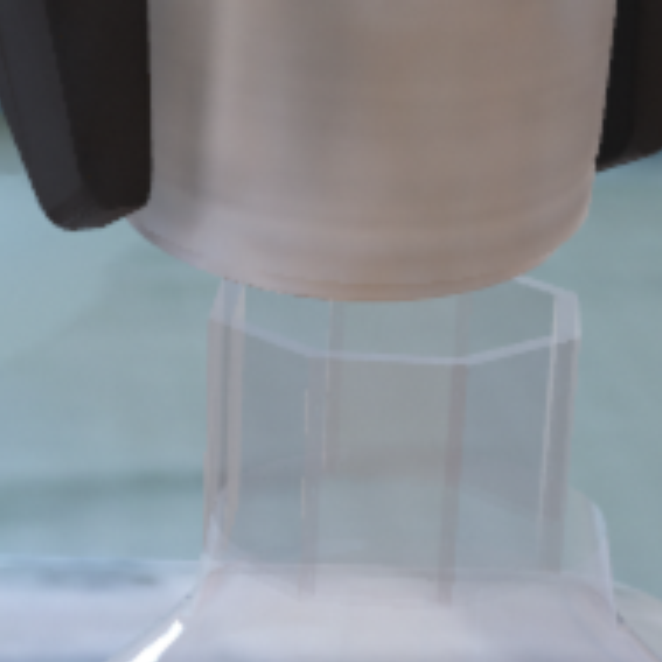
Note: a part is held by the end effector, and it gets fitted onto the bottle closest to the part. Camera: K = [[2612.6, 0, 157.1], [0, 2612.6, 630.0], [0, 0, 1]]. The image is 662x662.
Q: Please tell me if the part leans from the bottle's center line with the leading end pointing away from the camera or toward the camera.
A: away

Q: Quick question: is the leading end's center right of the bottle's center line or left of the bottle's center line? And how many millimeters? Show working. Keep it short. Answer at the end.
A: Leading end at (340, 208), bottle at (396, 305)
Gap along the axis ≈ 6.6 mm
Pushed straight on, it lands at (335, 313)
Its miss has a component of 59.9 px left
Scale that way ≈ 16.3 px/mm
Offset = 59.9 / 16.3 = 3.7 mm
Final answer: left, 3.7 mm

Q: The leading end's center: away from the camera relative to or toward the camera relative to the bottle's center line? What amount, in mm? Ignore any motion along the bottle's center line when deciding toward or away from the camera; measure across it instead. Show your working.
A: Leading end at (340, 208), bottle at (396, 305)
Gap along the axis ≈ 6.6 mm
Pushed straight on, it lands at (335, 313)
Its miss has a component of 10.3 px toward the camera
Scale that way ≈ 4.78 px/mm
Offset = 10.3 / 4.78 = 2.2 mm
Final answer: toward, 2.2 mm
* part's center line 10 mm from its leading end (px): (355, 49)
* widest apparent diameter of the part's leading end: 450 px
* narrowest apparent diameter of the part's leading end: 187 px
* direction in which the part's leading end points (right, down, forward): [-0.05, 0.83, 0.55]
